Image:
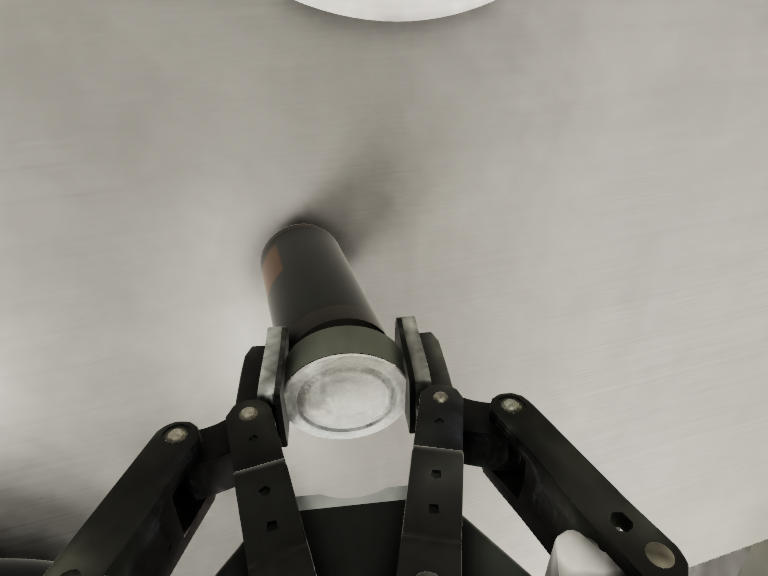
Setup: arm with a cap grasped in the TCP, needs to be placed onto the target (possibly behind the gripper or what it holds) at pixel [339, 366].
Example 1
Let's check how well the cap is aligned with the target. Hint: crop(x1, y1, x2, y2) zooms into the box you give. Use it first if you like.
crop(180, 210, 420, 450)
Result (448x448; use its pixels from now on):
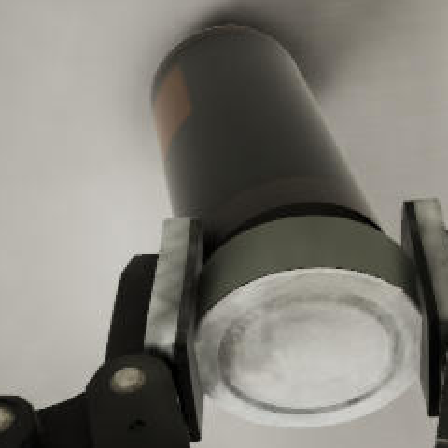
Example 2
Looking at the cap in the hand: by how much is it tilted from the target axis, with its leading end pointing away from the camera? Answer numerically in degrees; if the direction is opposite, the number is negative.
-7
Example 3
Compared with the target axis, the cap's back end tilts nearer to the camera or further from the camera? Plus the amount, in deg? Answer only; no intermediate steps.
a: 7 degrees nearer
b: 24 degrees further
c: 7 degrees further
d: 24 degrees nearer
c
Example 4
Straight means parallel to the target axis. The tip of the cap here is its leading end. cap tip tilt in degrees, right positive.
12
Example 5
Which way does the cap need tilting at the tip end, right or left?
Left
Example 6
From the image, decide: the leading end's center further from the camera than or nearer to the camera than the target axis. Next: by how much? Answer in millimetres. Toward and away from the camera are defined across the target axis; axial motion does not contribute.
Nearer, 6 mm
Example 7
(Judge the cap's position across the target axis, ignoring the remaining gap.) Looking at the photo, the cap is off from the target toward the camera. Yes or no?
Yes
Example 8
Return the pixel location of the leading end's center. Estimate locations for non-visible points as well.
(307, 298)
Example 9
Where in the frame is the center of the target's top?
(298, 292)
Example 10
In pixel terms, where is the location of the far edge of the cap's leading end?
(334, 367)
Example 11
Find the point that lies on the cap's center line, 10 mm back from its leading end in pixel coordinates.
(310, 342)
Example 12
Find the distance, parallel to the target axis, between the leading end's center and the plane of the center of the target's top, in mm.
10 mm
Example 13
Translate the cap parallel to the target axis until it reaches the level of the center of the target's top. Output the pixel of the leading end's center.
(294, 266)
